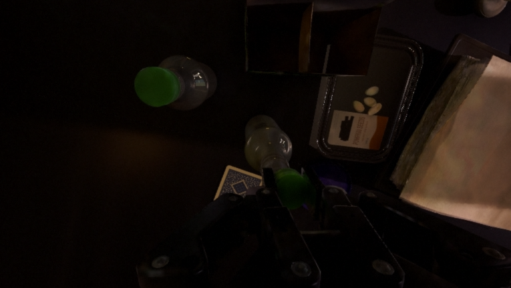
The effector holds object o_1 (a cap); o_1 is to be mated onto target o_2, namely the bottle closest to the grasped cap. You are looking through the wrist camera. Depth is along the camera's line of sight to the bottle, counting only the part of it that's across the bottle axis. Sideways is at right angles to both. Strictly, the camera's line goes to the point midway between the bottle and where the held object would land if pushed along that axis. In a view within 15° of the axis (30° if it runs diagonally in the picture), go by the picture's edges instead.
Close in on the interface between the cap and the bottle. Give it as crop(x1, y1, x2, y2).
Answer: crop(230, 150, 330, 250)
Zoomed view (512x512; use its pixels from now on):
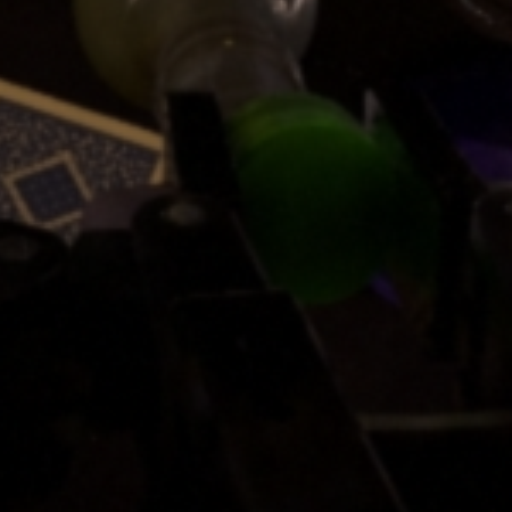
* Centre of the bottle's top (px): x=246, y=146
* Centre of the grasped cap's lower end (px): x=288, y=174
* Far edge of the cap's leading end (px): x=317, y=249
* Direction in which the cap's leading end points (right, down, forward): [-0.03, -0.15, 0.99]
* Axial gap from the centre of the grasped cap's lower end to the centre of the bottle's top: 5 mm
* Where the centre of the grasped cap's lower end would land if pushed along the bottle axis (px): x=282, y=159

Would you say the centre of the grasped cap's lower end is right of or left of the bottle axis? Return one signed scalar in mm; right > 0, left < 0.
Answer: +4

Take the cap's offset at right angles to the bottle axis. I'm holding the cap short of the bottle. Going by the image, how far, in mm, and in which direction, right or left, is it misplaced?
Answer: 4 mm, right

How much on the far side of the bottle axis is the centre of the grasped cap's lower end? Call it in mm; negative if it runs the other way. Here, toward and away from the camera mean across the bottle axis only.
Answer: +4

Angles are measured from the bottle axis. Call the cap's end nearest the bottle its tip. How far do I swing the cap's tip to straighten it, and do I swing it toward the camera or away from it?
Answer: 8°, toward the camera

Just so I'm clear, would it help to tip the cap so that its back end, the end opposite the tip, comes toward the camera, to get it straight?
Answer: No
